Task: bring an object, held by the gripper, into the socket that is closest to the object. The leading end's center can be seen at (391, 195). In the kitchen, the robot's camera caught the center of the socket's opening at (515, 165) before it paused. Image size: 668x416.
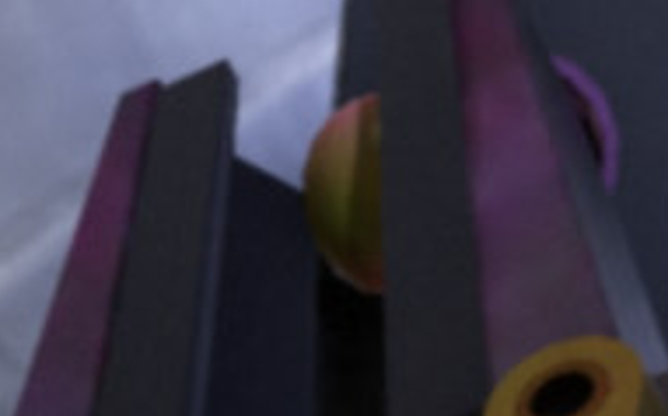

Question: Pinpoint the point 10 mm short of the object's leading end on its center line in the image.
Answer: (378, 170)
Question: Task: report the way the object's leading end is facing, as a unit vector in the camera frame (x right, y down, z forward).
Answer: [0.21, 0.39, 0.90]
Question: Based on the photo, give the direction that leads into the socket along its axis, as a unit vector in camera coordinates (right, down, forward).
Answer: [0.13, 0.42, 0.90]
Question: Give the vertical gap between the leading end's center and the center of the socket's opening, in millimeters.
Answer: 3
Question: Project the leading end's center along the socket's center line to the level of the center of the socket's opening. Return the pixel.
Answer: (393, 204)
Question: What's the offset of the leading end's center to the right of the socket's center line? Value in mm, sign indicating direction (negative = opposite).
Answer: -13
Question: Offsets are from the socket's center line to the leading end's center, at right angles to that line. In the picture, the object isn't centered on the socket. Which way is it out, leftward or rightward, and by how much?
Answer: Leftward, 13 mm
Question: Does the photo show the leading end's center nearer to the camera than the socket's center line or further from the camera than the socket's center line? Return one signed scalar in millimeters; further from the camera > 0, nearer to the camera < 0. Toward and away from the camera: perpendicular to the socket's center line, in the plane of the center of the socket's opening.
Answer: -4
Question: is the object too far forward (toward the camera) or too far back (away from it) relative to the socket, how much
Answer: too far forward, 4 mm
